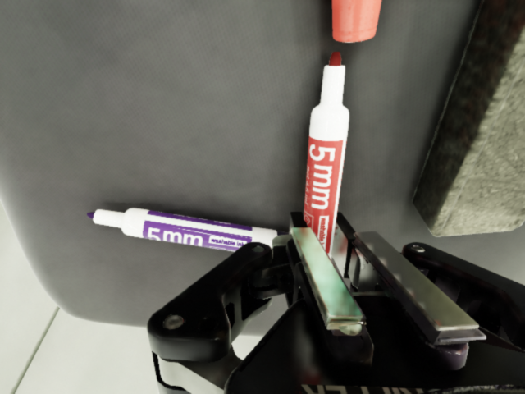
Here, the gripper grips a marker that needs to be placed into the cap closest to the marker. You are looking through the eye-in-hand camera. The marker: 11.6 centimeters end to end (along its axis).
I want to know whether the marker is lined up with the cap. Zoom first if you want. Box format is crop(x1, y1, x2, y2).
crop(300, 0, 430, 130)
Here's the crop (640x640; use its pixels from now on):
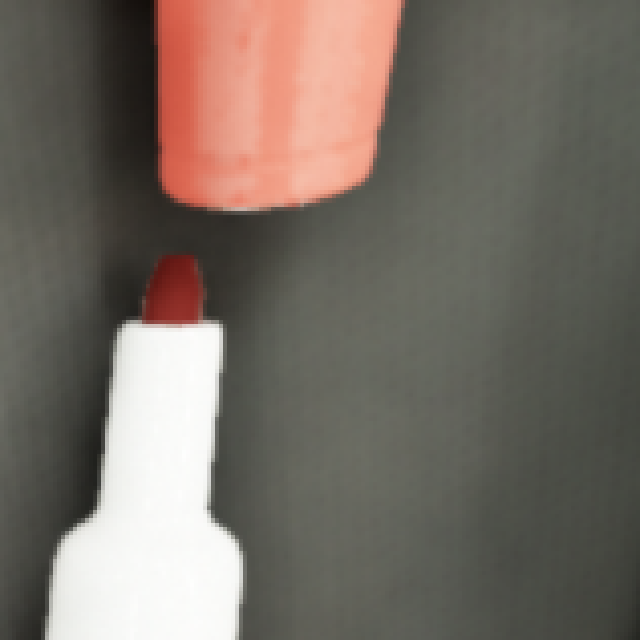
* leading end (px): (177, 256)
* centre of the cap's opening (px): (263, 180)
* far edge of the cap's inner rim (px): (263, 158)
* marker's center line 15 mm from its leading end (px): (158, 446)
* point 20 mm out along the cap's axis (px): (242, 437)
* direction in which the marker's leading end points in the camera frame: [-0.01, -0.88, -0.48]
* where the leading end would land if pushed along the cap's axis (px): (181, 172)
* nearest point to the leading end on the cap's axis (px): (256, 268)

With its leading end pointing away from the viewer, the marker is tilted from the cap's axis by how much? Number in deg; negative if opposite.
14

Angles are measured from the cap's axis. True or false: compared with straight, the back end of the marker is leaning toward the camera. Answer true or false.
true

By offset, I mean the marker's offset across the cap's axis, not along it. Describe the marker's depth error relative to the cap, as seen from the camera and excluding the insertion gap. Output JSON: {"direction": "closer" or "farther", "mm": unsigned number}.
{"direction": "farther", "mm": 4.2}

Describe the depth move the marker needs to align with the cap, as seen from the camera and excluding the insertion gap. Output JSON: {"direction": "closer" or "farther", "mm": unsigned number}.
{"direction": "closer", "mm": 4.2}

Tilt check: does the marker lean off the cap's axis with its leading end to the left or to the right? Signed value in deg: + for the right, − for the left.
3
